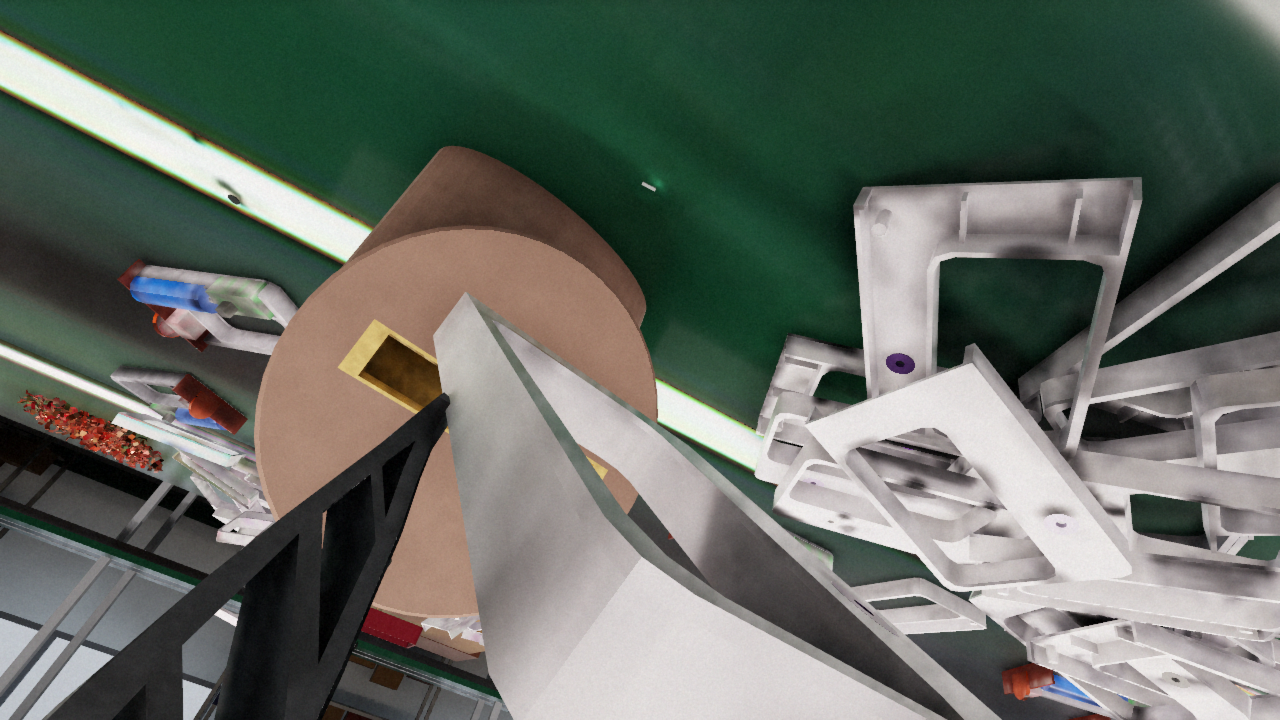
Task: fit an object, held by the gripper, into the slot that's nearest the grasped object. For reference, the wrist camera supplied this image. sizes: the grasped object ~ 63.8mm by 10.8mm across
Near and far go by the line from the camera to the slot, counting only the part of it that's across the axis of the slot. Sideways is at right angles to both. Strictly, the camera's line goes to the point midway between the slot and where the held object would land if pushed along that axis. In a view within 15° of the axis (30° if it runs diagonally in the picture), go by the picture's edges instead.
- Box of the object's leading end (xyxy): [433, 291, 688, 481]
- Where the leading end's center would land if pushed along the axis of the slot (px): (532, 381)
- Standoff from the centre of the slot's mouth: 30.7 mm
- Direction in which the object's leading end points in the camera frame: [-0.36, -0.24, 0.90]
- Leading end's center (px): (574, 396)

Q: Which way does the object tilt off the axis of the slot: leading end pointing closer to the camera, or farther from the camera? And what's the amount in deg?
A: Farther, 1°

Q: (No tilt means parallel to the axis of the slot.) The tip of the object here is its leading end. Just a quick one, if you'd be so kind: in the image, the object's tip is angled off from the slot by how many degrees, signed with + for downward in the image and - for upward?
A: -12°

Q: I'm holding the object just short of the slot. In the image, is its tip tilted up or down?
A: Up
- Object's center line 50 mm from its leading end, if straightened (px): (700, 440)

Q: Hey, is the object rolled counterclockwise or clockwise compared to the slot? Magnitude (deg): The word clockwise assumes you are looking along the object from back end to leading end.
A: Counterclockwise, 1°

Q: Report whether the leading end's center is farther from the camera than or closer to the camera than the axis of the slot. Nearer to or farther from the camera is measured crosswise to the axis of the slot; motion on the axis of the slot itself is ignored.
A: Farther

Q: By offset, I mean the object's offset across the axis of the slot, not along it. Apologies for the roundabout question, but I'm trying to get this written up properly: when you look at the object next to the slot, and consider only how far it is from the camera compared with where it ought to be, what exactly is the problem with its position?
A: It's too far from the camera
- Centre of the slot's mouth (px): (488, 424)
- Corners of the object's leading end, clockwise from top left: (465, 291), (688, 445), (662, 481), (433, 335)
